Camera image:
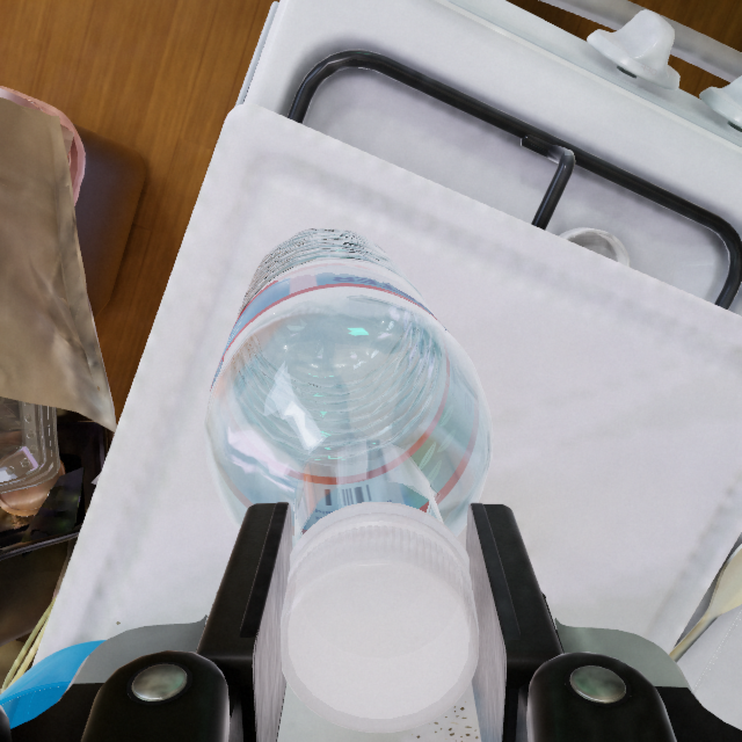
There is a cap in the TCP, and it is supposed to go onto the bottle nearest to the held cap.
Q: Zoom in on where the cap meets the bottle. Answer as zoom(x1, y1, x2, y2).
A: zoom(250, 390, 520, 660)
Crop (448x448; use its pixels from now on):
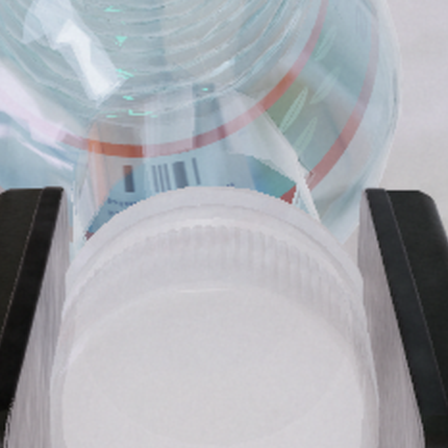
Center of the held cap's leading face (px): (213, 330)
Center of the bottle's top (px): (201, 266)
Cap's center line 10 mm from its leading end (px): (212, 397)
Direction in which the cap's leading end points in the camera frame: [0.02, -0.27, 0.96]
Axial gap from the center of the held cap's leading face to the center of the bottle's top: 8.6 mm
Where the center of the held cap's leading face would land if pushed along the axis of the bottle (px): (203, 280)
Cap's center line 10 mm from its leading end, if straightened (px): (226, 398)
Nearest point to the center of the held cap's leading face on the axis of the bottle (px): (211, 315)
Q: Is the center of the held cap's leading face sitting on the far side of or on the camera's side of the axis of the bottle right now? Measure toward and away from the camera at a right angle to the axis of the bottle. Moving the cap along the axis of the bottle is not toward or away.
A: Far side
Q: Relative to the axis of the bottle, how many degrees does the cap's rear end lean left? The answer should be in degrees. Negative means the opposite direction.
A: 7
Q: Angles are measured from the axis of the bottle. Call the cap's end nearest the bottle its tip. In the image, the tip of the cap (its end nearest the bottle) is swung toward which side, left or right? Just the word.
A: right
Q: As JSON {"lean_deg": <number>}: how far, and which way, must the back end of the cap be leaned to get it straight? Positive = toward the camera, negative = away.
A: {"lean_deg": -2}
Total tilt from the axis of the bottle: 7 deg
